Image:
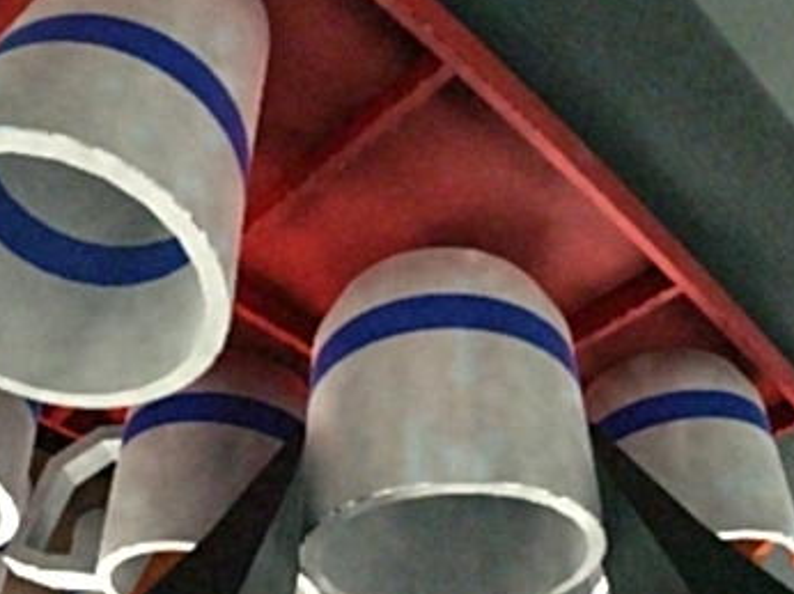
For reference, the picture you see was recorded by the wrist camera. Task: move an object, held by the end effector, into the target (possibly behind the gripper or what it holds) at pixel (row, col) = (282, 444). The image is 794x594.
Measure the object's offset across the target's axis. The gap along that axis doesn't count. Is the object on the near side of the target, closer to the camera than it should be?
No
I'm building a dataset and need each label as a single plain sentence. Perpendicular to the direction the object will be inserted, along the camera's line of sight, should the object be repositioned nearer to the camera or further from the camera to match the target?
It should be repositioned nearer to the camera.
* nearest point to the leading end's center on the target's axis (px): x=445, y=298
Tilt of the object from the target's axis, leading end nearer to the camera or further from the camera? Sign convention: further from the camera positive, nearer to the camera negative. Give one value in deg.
1
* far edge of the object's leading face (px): x=444, y=394
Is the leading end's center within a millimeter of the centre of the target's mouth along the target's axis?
no
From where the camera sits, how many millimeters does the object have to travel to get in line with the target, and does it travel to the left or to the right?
1.1 mm, to the right
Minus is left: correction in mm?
1.1 mm
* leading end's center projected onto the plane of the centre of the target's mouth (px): x=440, y=310
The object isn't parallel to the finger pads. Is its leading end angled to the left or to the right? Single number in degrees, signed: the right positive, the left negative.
0
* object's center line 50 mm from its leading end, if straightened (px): x=449, y=526
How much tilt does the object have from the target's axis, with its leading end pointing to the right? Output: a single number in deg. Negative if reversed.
0
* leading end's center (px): x=441, y=326
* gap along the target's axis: 4.9 mm
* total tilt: 1°
